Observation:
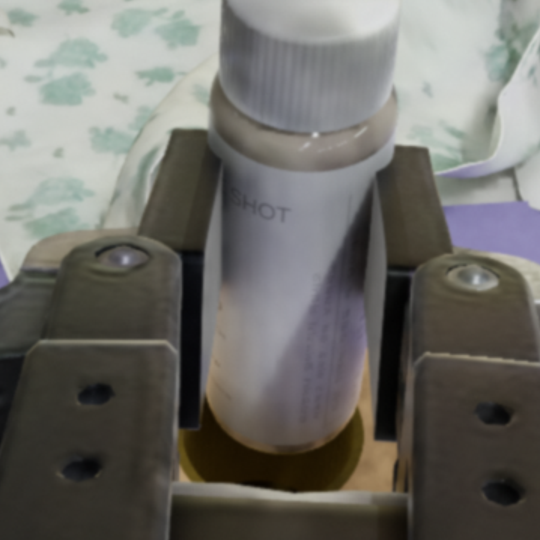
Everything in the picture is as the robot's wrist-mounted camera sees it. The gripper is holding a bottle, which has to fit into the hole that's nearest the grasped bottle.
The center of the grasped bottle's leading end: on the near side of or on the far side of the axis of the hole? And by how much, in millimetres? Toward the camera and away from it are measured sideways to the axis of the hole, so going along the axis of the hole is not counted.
3.0 mm to the far side
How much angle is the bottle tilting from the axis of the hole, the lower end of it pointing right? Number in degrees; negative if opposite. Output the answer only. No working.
1
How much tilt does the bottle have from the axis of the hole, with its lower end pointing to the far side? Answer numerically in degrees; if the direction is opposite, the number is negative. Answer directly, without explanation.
1
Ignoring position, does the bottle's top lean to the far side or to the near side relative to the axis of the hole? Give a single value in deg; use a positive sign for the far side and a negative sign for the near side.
-1
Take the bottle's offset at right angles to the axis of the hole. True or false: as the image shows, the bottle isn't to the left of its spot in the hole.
True
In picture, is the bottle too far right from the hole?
Yes
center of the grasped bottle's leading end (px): (282, 393)
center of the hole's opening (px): (268, 429)
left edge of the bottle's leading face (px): (207, 387)
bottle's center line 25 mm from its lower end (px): (290, 286)
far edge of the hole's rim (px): (274, 360)
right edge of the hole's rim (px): (354, 436)
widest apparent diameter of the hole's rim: 172 px
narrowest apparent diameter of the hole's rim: 145 px
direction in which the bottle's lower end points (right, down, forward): [-0.07, 0.78, 0.63]
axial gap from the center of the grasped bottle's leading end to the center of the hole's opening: 5.2 mm
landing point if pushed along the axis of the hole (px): (280, 413)
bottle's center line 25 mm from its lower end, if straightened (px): (291, 284)
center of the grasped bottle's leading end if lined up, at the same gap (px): (270, 408)
